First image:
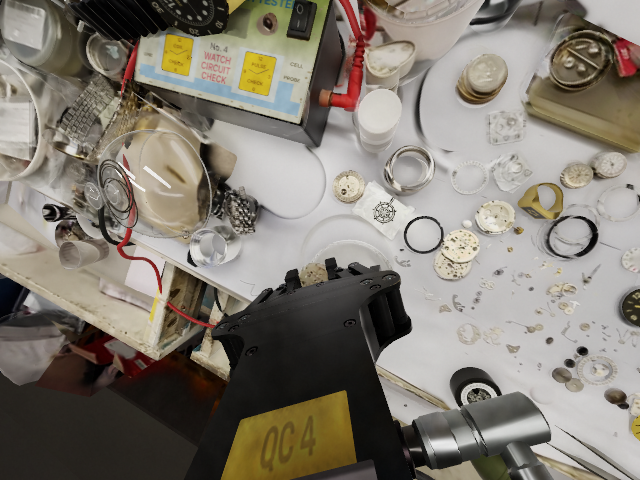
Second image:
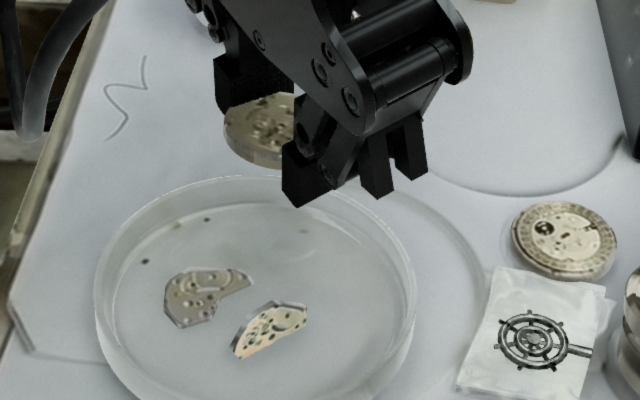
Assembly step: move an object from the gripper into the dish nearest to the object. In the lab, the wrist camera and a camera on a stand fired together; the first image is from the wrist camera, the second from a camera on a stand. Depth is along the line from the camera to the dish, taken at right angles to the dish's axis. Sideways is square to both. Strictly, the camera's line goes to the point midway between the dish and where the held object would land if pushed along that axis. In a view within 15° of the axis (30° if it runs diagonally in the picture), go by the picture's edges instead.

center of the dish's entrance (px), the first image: (348, 286)
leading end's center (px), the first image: (315, 280)
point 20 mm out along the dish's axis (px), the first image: (346, 294)
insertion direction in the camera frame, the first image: [0.20, -0.11, 0.97]
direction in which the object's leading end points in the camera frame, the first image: [0.23, -0.02, 0.97]
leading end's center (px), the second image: (279, 134)
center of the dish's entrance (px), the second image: (256, 282)
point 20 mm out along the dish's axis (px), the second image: (258, 222)
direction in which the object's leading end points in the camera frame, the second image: [-0.13, 0.75, 0.65]
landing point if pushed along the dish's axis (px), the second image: (276, 209)
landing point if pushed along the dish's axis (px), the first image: (322, 271)
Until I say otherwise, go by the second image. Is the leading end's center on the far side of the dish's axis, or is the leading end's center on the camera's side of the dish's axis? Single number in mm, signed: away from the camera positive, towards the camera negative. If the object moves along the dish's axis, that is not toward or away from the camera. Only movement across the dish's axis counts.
25
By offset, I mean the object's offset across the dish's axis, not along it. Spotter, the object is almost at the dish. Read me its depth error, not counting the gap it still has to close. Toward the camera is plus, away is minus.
-25 mm
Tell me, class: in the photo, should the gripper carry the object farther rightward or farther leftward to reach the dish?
It should carry it farther leftward.
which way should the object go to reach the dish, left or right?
left
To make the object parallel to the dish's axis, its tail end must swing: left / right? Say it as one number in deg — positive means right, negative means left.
-5
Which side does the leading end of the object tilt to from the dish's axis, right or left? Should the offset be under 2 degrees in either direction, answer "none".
left
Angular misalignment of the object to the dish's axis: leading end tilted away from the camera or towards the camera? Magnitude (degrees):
3 degrees towards
